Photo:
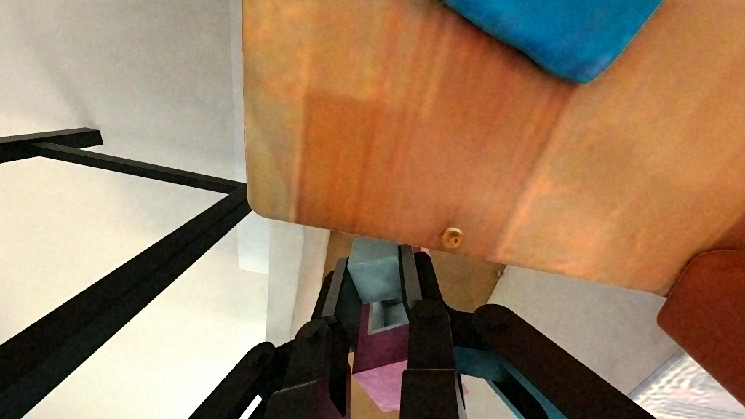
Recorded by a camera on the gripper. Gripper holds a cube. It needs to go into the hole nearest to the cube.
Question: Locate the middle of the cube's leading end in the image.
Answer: (386, 283)
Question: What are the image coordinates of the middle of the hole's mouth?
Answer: (394, 302)
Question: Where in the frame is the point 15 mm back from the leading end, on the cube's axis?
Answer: (378, 261)
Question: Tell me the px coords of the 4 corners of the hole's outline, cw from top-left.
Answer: (373, 291), (415, 277), (421, 315), (371, 331)
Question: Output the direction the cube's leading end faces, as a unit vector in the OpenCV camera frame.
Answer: [0.29, 0.88, 0.39]
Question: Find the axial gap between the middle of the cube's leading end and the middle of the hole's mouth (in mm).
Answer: 7.2
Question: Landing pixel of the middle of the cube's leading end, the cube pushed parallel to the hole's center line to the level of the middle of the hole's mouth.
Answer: (391, 293)
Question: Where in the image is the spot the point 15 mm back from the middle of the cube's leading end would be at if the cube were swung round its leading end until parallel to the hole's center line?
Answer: (373, 262)
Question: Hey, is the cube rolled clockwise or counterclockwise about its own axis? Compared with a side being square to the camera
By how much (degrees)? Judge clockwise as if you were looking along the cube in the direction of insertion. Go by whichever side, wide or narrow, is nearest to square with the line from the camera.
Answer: 13° clockwise
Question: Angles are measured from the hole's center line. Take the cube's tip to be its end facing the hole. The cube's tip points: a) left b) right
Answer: a
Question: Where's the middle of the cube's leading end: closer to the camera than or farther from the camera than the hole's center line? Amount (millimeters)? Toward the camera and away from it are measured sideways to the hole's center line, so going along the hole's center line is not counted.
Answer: 6.8 mm farther
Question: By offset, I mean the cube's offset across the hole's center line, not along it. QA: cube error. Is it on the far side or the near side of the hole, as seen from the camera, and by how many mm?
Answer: Far side, 6.8 mm
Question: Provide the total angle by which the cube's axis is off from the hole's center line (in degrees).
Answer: 9
